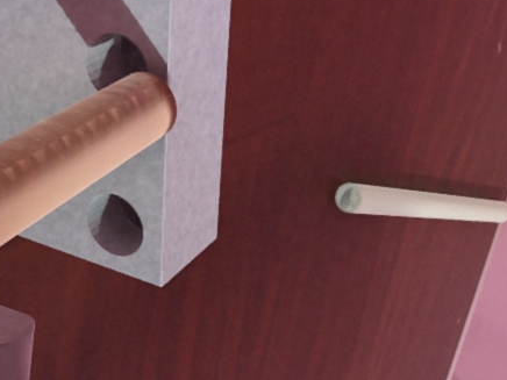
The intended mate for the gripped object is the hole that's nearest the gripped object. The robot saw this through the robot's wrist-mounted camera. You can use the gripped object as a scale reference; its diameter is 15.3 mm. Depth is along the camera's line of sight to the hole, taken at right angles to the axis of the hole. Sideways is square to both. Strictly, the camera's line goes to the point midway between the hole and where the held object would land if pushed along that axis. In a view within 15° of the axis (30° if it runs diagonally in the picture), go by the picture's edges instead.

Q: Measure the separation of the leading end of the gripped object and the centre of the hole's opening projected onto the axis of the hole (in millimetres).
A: 4.7 mm

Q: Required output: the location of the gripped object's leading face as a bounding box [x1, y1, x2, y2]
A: [116, 71, 176, 137]

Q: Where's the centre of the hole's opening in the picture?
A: (116, 68)

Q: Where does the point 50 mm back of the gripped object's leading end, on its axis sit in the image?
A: (5, 189)

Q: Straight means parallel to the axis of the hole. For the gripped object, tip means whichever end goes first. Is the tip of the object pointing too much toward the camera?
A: No

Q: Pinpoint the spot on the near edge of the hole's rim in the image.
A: (142, 54)

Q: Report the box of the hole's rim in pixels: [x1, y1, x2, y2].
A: [86, 32, 147, 103]

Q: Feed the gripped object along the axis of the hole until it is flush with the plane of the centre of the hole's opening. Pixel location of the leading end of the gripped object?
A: (157, 99)

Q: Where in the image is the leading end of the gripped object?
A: (146, 105)

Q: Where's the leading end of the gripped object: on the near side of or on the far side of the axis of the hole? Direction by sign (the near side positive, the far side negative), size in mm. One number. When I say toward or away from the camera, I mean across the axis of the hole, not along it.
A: 6.4

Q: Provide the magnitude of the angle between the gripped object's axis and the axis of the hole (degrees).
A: 2°
